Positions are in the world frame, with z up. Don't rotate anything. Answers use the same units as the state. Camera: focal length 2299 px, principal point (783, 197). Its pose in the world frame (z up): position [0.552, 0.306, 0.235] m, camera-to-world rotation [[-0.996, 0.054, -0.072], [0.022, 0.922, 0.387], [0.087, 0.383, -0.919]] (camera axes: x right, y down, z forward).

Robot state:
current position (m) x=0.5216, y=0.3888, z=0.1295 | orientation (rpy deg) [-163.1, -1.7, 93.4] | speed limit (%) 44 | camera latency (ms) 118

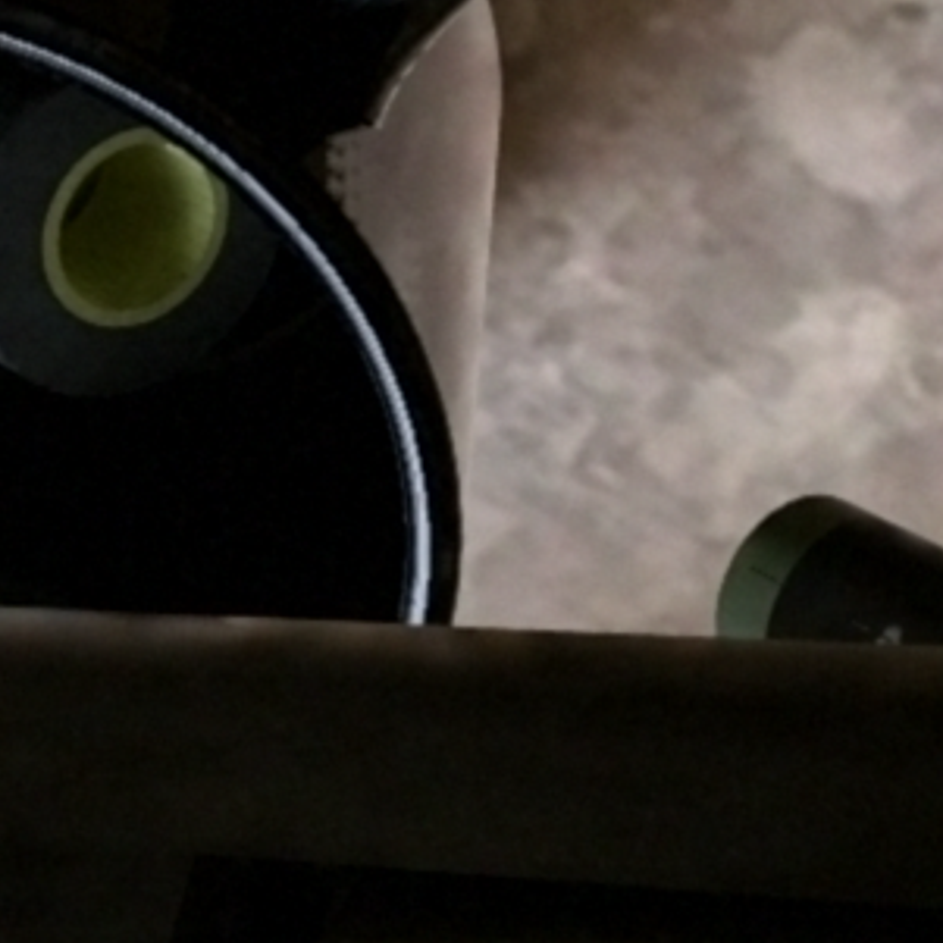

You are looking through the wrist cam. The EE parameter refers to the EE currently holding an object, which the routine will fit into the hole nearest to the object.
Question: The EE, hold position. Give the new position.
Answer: x=0.5216, y=0.3888, z=0.1295
